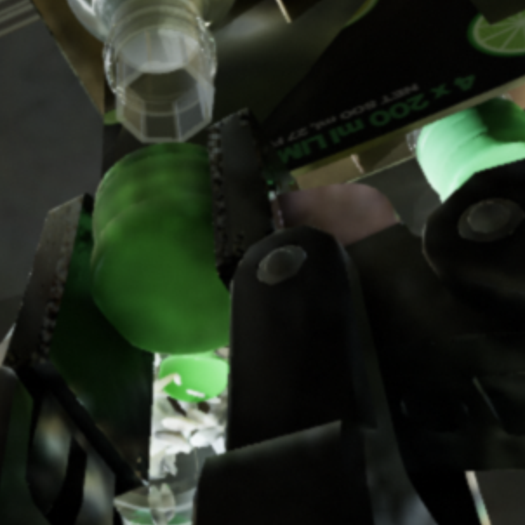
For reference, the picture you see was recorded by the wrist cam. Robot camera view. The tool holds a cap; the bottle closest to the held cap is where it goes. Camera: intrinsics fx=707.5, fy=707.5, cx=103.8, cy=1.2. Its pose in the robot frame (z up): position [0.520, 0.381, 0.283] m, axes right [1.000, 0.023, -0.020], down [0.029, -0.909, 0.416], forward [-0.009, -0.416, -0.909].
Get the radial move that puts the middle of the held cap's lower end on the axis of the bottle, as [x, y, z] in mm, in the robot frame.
[0.4, 0.0, 0.0]
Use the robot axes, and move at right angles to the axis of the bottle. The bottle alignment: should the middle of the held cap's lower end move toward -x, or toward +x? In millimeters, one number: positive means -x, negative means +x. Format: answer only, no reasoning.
-0.4
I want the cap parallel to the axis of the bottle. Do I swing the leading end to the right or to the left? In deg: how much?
0.4 deg right
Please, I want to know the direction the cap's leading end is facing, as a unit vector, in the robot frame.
[0.00, -0.04, -1.00]
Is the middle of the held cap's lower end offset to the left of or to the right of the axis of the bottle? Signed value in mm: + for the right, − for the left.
-0.4
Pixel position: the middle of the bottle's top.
x=164, y=103
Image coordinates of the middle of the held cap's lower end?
x=173, y=207
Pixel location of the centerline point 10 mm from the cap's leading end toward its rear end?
x=178, y=252
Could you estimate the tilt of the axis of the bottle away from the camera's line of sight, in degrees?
33.0
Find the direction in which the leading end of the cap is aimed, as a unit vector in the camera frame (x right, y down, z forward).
[0.02, -0.38, 0.92]
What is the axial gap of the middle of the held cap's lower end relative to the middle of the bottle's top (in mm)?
30.2
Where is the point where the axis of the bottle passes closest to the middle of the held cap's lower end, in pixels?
x=175, y=208
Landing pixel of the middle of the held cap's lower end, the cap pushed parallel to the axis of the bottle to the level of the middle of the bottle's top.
x=162, y=103
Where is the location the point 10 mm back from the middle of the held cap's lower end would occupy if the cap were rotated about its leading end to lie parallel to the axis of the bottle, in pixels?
x=178, y=254
